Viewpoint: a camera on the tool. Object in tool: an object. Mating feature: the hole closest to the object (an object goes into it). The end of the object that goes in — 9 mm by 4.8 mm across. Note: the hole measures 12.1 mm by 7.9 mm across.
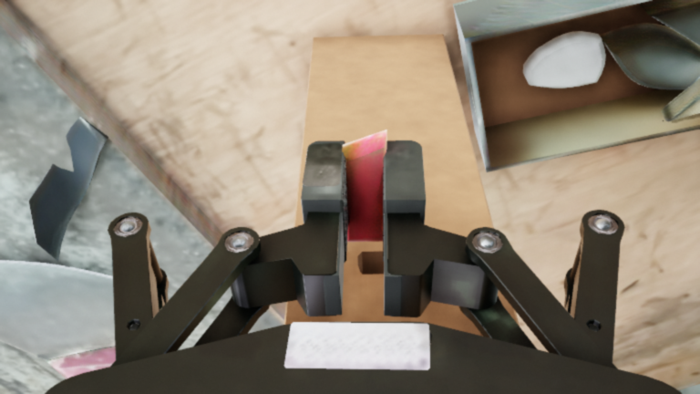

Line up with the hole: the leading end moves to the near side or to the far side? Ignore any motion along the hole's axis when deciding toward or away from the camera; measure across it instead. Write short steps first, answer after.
Leading end at (365, 238), hole at (382, 262)
Gap along the axis ≈ 11.7 mm
Pushed straight in, it lands at (366, 275)
Its miss has a component of 13.5 px to the near side
Scale that way ≈ 2.96 px/mm
Offset = 13.5 / 2.96 = 4.6 mm
Answer: Far side
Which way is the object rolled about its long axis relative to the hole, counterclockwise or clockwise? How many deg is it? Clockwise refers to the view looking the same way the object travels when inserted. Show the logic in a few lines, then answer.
Across its leading end, its midline runs from (346, 238) to (385, 238)
Matched to the hole, that would run from (346, 239) to (385, 238)
So it's rolled about 2° clockwise
Answer: Clockwise, 2°
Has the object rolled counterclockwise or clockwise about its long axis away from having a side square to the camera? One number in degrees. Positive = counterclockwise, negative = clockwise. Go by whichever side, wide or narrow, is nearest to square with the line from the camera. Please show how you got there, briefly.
Across its leading end, its midline runs from (346, 238) to (385, 238)
Square to the camera, that would run from (346, 239) to (385, 238)
So it's rolled about 2° clockwise
Answer: -2
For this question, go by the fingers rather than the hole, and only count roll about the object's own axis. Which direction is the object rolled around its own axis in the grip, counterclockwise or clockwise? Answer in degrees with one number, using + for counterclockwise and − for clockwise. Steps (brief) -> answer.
Across its leading end, its midline runs from (346, 238) to (385, 238)
Square in the fingers, that would run from (346, 238) to (385, 238)
So it's rolled about 0°
Answer: 0
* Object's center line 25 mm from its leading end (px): (363, 143)
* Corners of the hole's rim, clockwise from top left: (357, 251), (406, 250), (409, 273), (357, 274)
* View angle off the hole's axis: 46°
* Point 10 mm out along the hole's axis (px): (383, 231)
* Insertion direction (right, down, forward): [0.03, 0.78, 0.62]
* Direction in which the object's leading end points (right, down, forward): [0.03, 0.81, 0.59]
